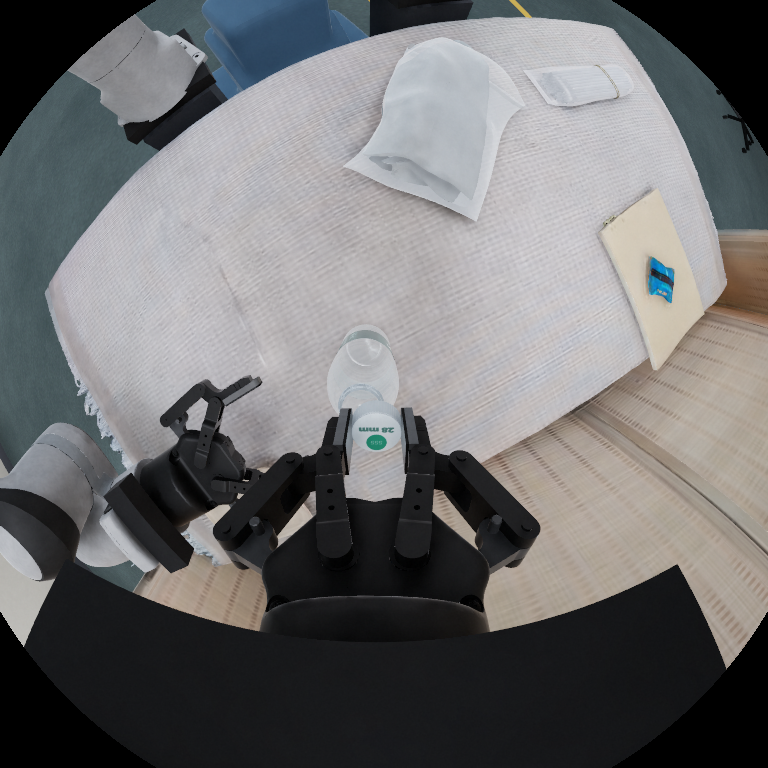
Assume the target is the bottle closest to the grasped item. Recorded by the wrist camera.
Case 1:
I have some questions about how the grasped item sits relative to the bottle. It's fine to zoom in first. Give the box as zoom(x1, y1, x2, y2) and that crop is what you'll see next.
zoom(310, 360, 420, 470)
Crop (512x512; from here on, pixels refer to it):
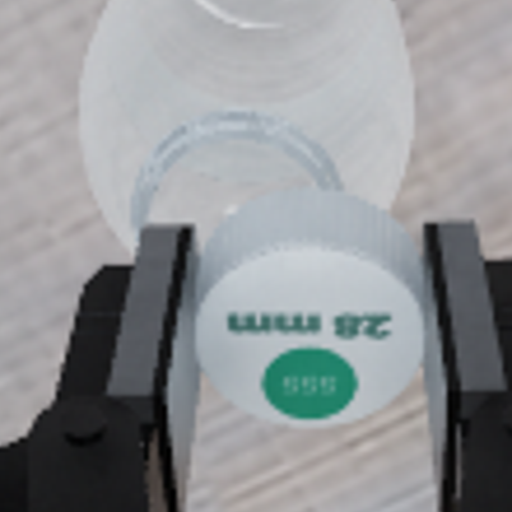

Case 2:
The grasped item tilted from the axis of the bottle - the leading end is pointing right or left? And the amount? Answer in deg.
Right, 1 degree

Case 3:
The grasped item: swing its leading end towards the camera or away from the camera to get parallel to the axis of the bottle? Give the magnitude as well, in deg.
Away, 12 degrees

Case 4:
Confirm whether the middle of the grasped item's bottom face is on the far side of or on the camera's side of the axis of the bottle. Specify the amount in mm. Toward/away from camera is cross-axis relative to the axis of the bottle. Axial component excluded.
Far side, 1.5 mm

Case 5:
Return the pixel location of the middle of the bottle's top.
(235, 258)

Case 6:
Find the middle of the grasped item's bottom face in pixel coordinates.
(310, 282)

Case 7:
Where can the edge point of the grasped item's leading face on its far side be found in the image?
(308, 371)

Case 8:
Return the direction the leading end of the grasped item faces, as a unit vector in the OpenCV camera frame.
[-0.02, -0.48, 0.88]

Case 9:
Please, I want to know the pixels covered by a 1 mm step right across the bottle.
7.2

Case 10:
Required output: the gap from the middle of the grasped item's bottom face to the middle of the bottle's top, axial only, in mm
4.8 mm

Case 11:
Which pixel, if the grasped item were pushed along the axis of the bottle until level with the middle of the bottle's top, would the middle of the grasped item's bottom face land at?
(309, 269)

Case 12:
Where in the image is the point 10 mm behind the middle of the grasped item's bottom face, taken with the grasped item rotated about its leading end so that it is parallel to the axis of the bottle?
(311, 313)
